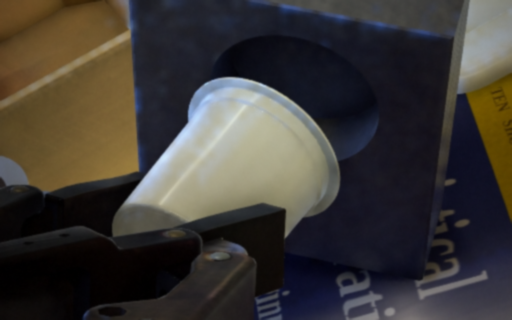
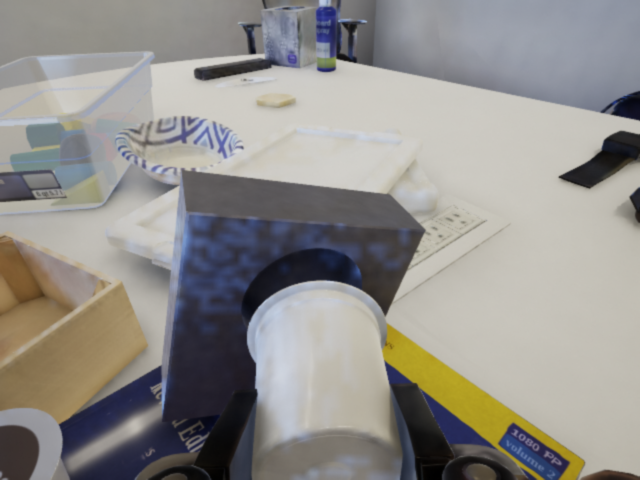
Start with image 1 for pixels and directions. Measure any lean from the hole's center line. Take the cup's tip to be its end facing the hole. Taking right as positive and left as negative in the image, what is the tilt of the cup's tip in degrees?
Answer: 15°
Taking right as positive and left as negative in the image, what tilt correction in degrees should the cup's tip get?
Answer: -15°
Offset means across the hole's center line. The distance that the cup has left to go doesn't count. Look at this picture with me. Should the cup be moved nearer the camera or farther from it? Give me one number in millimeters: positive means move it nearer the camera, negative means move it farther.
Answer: -2 mm
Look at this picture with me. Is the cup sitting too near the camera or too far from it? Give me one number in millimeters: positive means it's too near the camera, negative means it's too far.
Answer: +2 mm
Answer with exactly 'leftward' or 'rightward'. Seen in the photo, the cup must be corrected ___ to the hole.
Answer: rightward
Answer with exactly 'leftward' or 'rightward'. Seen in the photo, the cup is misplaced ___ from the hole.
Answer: leftward
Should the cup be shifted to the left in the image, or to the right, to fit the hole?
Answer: It should be shifted to the right.
